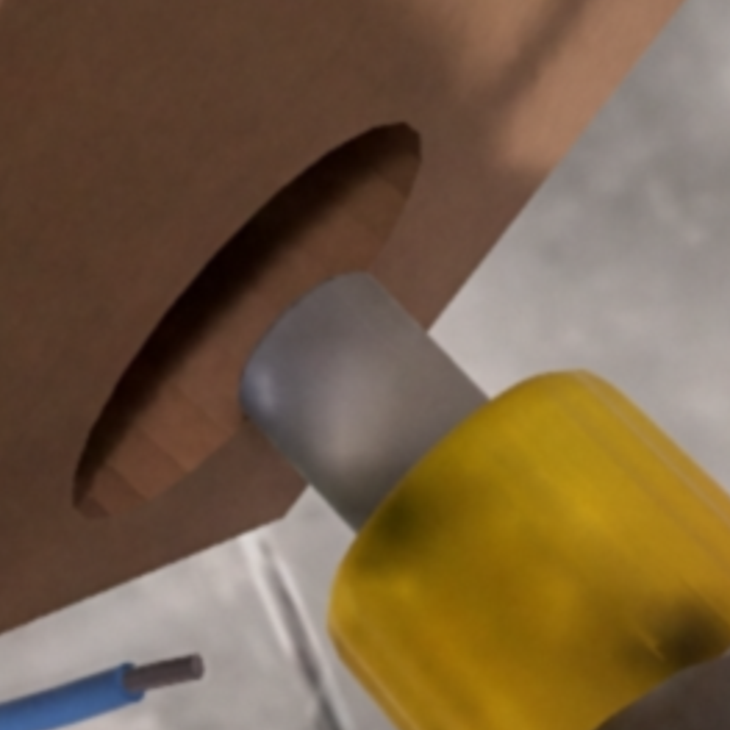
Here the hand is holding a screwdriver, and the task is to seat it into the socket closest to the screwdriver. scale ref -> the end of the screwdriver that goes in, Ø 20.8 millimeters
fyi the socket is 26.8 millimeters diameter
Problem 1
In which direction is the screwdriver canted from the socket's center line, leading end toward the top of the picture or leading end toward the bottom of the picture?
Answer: Up

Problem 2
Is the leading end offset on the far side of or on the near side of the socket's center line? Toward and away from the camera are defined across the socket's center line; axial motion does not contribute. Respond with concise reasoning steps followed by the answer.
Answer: Leading end at (300, 335), socket at (251, 329)
Gap along the axis ≈ 1.5 mm
Pushed straight in, it lands at (280, 318)
Its miss has a component of 14.5 px to the far side
Scale that way ≈ 4.81 px/mm
Offset = 14.5 / 4.81 = 3.0 mm
=> Far side

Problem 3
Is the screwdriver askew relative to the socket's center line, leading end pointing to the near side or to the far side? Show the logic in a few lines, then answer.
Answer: If it were straight, the screwdriver would be seen about 76° from end-on
It's seen about 68° from end-on
Its tail end leans 76 - 68 = 8° to the near side, so its leading end points to the far side
=> Far side
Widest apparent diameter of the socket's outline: 509 px
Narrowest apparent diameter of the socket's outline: 135 px
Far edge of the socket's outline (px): (296, 367)
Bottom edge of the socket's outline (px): (86, 521)
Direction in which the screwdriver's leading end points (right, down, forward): [-0.65, -0.72, 0.25]
